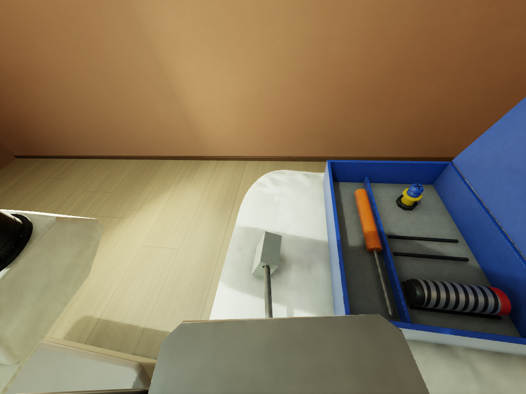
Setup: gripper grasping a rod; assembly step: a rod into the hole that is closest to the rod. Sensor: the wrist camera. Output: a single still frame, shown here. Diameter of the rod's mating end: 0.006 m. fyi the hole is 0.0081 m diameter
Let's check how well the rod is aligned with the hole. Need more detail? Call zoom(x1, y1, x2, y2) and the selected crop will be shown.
zoom(210, 240, 310, 340)
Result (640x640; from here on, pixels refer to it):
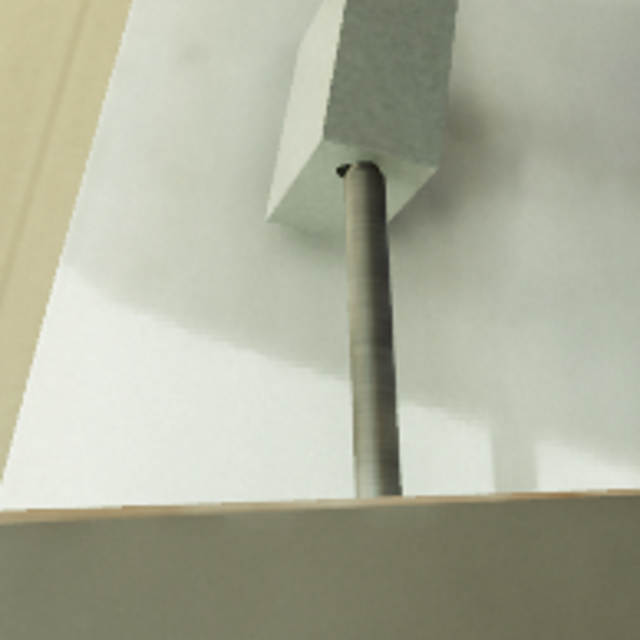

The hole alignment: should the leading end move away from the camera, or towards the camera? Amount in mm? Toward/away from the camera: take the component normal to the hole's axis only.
Away, 5.6 mm
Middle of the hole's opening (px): [362, 175]
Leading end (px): [363, 165]
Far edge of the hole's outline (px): [360, 184]
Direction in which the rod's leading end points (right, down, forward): [-0.03, -0.76, 0.64]
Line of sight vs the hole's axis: 70 degrees

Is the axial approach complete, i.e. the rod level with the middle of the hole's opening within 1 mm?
Yes
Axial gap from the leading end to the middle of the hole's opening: 0.5 mm
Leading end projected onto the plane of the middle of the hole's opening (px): [364, 161]
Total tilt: 11 degrees
